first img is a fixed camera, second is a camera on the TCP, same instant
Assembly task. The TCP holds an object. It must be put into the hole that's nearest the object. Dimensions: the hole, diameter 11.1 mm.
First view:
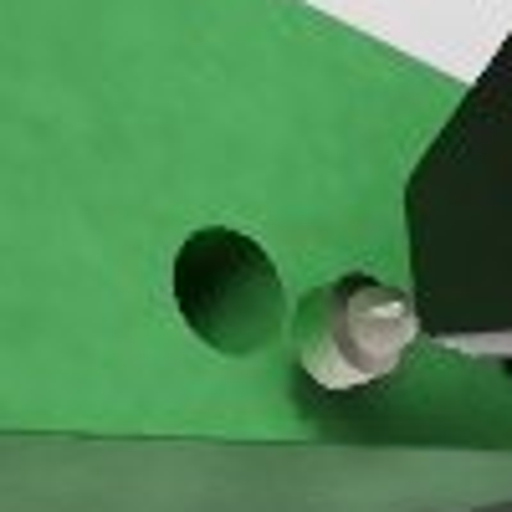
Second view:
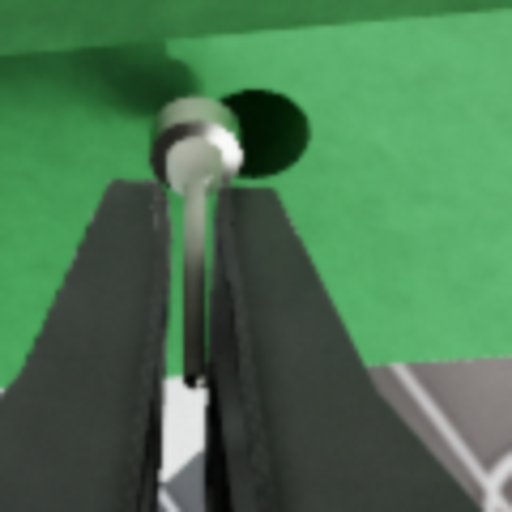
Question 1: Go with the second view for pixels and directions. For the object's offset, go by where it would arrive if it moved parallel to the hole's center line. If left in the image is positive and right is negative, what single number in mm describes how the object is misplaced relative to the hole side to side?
+6 mm
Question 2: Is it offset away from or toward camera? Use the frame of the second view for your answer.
Toward
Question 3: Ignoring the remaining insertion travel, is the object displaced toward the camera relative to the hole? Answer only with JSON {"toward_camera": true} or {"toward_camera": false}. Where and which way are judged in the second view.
{"toward_camera": true}
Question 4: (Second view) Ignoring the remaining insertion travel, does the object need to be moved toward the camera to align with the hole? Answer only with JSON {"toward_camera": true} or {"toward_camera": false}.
{"toward_camera": false}
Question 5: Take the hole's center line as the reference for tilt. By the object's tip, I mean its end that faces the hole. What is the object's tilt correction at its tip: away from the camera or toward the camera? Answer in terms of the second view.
The tip needs 3° toward the camera.
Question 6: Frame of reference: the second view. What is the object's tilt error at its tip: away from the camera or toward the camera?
The tip is off by 3° away from the camera.
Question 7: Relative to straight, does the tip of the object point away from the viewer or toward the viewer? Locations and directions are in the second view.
away
